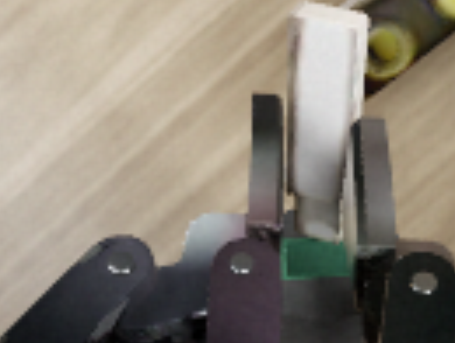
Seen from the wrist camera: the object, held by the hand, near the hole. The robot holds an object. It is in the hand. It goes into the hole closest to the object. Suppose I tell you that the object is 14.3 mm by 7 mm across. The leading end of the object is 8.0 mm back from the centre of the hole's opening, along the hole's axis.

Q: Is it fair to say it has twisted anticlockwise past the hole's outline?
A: No
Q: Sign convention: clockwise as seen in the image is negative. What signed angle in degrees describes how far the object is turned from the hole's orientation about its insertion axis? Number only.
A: -24
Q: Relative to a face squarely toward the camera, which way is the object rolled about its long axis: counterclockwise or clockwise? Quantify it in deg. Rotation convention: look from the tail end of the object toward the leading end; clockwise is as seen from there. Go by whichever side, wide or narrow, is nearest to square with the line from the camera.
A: Clockwise, 19 degrees
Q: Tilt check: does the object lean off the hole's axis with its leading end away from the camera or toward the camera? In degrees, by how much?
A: Away, 1 degree
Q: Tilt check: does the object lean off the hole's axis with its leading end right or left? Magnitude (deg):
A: Left, 2 degrees
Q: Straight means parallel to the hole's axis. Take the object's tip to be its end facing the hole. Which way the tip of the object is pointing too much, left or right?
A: It points too much to the left.
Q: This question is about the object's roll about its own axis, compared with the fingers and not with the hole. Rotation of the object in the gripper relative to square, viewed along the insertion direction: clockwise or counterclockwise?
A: Clockwise
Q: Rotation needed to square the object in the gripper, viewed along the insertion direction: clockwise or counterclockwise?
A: Counterclockwise
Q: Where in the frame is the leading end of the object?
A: [319, 232]
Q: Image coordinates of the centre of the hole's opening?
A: [325, 257]
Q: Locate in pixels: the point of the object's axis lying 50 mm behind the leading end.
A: [329, 49]
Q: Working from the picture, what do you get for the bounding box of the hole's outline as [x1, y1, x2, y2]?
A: [286, 239, 366, 275]
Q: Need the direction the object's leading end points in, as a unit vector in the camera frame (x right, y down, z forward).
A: [-0.01, 0.78, 0.63]
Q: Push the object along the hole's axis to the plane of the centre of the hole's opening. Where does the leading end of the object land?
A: [319, 257]
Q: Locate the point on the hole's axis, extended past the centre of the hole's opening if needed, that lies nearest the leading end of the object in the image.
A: [325, 233]
